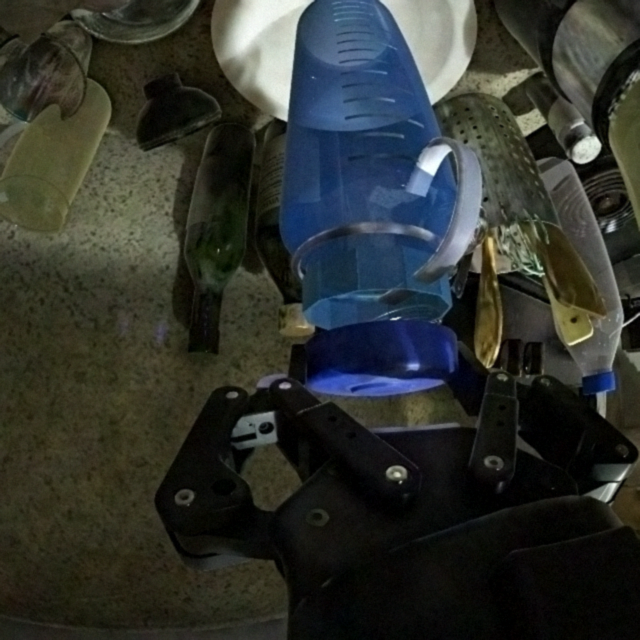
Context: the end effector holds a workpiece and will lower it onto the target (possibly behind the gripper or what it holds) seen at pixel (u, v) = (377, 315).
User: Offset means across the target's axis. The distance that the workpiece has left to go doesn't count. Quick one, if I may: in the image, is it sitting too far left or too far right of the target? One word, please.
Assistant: right
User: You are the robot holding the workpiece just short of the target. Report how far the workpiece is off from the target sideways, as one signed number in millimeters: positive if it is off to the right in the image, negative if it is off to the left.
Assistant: +1.0 mm
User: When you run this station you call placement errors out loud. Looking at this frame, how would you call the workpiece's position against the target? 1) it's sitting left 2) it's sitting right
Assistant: 2
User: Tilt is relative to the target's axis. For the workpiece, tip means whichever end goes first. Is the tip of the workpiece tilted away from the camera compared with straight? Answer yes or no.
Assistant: yes
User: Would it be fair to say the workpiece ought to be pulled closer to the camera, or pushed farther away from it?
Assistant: pulled
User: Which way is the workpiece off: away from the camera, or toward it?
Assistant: away
